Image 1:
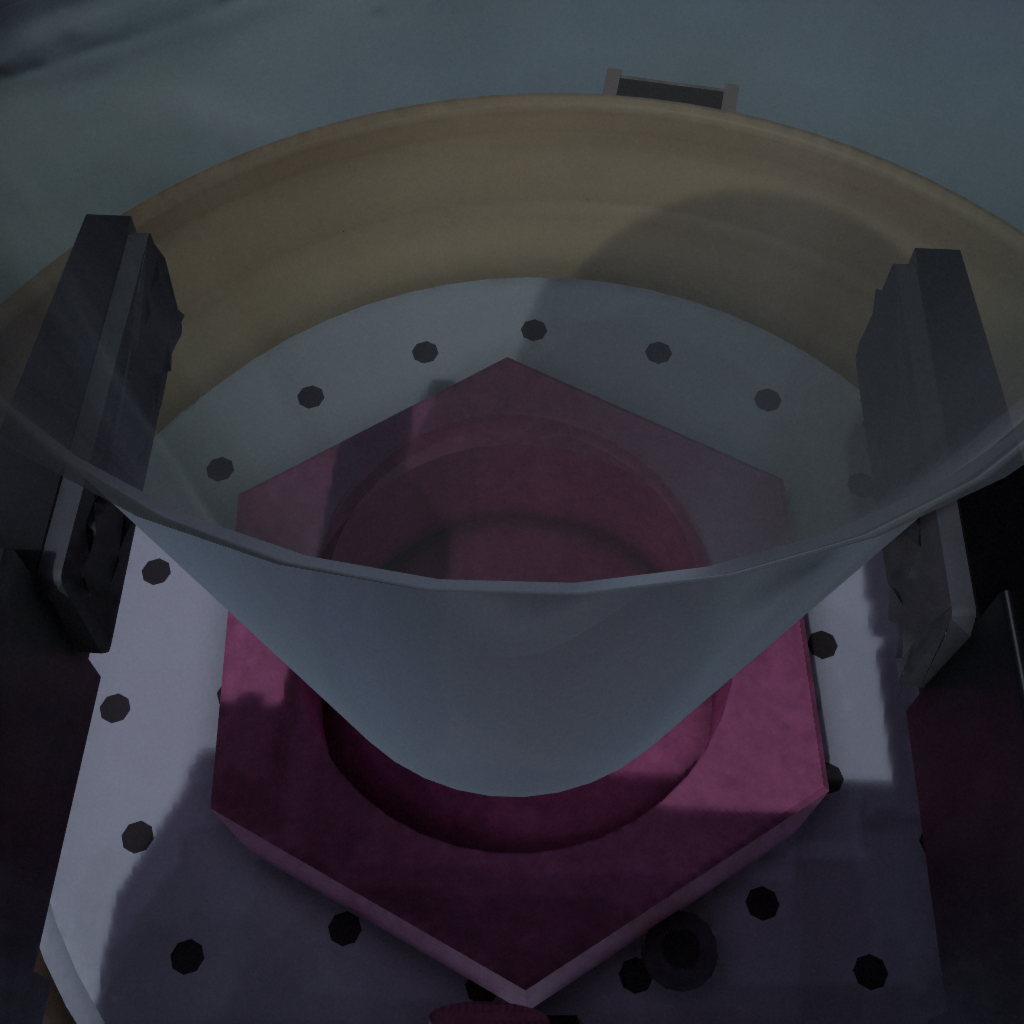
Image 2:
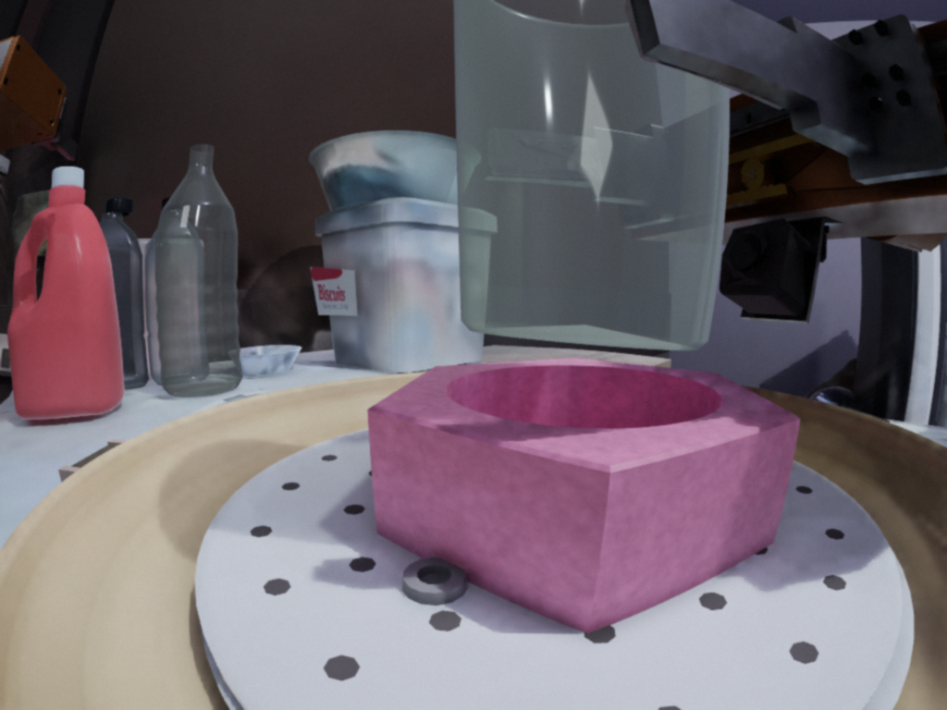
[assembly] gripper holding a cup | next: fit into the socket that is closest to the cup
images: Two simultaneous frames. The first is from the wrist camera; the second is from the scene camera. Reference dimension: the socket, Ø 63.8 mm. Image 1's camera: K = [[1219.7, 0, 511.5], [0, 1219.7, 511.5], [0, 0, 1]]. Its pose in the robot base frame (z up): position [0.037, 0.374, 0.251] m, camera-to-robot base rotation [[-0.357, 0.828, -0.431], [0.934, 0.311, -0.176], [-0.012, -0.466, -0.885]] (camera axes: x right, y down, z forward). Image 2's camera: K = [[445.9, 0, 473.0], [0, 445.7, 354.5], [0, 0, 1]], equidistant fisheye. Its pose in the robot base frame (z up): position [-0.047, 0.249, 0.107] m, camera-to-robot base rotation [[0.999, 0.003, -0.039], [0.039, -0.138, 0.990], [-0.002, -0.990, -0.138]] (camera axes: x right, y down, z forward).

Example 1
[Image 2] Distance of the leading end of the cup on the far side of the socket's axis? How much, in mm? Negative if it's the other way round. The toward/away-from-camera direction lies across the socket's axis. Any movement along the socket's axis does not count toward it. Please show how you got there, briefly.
Image 2: lower end at x=584, y=338, socket at x=584, y=387
Image 1: lower end at x=513, y=596, socket at x=515, y=631
Let g be the gap along the axis, d the offset away from image 2's camera, and s the offset to the right in image 2
s ≈ -0.5 mm
In image 2 it looks 11.1 mm out along the axis: 0.98 g + 0.21 d = 11.1
In image 1 it looks -0.1 mm across the axis (right is positive): 0.83 d - 0.56 s = -0.1
Solving: g = 11.4 mm, d = -0.5 mm
=> -0.5
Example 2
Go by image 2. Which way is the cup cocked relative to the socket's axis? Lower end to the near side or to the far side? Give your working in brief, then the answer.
If it were straight, the cup would be seen about 84° from end-on
It's seen about 87° from end-on
Its tail end leans 87 - 84 = 3° to the far side, so its lower end points to the near side
=> near side
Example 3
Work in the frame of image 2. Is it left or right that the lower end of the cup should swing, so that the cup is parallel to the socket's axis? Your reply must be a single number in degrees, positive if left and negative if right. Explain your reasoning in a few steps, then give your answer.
Lower end at x=584, y=338
50 mm back along its center line: x=592, y=129
If it were straight, that would be at x=581, y=125
The difference has a component of 11.4 px right
At about 4.21 px/mm, that's 11.4 / 4.21 = 2.7 mm
Its tail end leans asin(2.7 / 50) = 3° that way, so its lower end points left
=> -3
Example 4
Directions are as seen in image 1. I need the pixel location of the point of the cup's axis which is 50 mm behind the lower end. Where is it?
x=515, y=429
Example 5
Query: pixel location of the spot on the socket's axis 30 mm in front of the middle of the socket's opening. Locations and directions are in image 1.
x=513, y=540
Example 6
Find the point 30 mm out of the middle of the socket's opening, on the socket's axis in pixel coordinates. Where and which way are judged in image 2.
x=586, y=256
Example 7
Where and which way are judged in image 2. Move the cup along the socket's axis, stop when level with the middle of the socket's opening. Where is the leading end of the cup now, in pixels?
x=582, y=387
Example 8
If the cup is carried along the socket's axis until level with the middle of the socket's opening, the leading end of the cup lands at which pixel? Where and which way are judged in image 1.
x=514, y=627
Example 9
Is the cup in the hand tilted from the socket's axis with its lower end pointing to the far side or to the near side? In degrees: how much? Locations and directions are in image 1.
far side, 4 degrees
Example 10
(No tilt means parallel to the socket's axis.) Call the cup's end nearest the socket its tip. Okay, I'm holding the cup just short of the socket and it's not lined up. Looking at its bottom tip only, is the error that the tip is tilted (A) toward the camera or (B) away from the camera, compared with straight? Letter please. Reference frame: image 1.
B
